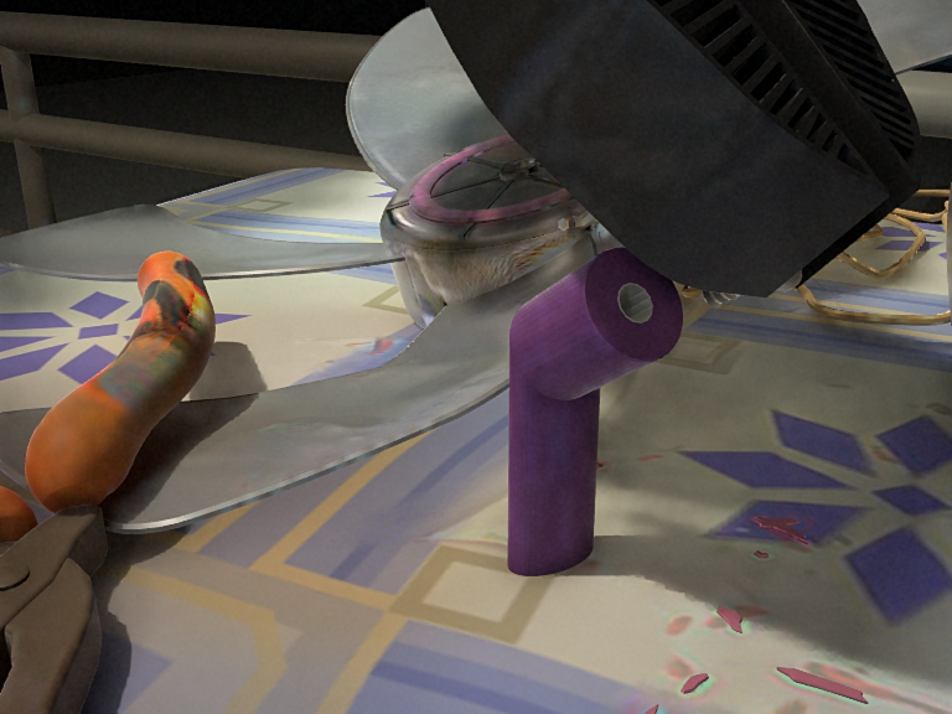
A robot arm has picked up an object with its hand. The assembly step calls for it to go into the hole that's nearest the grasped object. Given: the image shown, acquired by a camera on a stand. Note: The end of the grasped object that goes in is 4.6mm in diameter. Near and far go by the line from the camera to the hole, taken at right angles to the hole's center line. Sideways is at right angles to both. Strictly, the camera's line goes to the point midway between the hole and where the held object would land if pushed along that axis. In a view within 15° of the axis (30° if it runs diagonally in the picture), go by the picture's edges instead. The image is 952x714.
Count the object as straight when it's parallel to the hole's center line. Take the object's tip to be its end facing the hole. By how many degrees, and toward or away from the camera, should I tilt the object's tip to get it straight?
10.8 degrees, away from the camera.
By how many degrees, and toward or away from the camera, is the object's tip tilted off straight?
10.8 degrees, toward the camera.
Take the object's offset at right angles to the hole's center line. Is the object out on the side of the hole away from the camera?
Yes
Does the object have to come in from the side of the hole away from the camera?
Yes
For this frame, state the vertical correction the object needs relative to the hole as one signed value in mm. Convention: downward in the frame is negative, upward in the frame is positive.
+4.2 mm
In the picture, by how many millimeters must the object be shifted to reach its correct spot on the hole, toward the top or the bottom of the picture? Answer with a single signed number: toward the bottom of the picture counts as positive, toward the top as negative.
-4.2 mm
